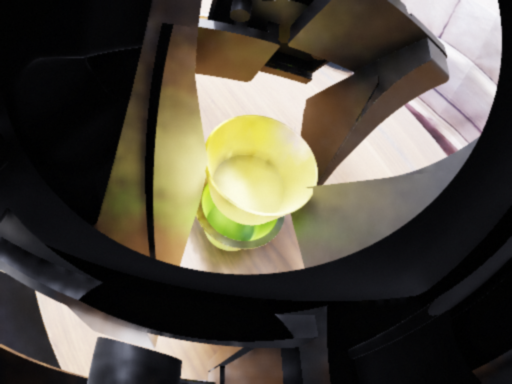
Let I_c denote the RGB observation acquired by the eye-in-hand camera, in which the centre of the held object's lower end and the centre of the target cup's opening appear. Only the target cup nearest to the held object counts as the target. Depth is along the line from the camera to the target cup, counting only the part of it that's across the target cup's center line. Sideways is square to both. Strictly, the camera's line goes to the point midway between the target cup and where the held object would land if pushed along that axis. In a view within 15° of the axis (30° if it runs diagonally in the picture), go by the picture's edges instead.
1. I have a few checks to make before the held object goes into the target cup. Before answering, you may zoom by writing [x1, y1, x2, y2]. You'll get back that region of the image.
[160, 130, 300, 270]
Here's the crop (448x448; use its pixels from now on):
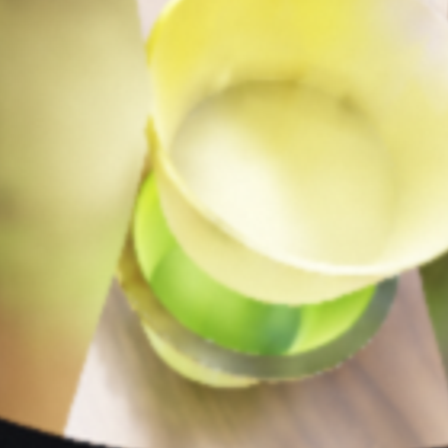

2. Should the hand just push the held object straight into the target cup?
No. Tilt the held object's top 7.1° away from the viewer, pivoting on its leading end. Then guide it straight in.
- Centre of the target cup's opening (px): [261, 233]
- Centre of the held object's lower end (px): [285, 182]
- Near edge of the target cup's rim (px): [207, 338]
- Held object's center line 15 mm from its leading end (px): [308, 138]
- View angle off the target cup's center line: 32.2°
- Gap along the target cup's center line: 17.0 mm
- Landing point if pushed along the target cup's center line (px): [260, 230]
